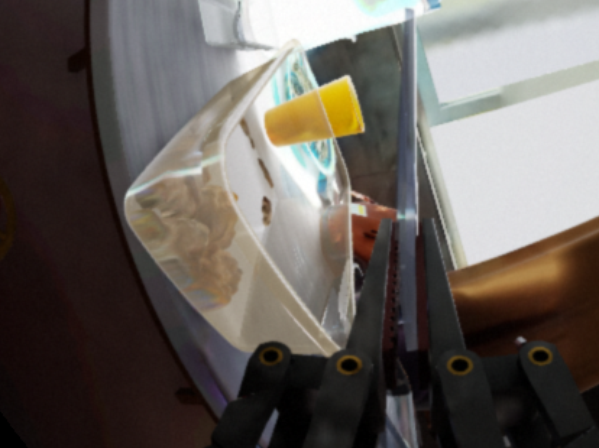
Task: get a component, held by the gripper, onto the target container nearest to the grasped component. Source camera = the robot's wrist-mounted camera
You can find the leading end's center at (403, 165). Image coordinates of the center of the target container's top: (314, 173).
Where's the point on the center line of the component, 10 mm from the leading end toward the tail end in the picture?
(416, 165)

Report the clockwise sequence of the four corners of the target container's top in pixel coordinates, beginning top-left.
(299, 33), (350, 178), (362, 381), (199, 152)

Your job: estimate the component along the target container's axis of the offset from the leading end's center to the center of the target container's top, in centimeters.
6.83 cm

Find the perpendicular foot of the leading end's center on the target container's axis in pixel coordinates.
(398, 149)

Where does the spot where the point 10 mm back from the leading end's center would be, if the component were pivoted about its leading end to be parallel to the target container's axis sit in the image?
(415, 162)

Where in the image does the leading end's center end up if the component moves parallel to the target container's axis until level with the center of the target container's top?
(319, 189)

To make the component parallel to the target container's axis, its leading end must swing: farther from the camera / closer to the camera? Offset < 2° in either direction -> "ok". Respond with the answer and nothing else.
ok

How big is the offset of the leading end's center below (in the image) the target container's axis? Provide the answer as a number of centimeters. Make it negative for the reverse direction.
1.32

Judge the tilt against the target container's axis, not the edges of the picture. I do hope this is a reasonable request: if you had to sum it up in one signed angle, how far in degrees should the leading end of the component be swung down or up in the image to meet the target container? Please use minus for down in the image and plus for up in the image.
-15.7°

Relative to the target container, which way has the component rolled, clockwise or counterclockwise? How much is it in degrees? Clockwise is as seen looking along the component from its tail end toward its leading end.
counterclockwise, 13.9°
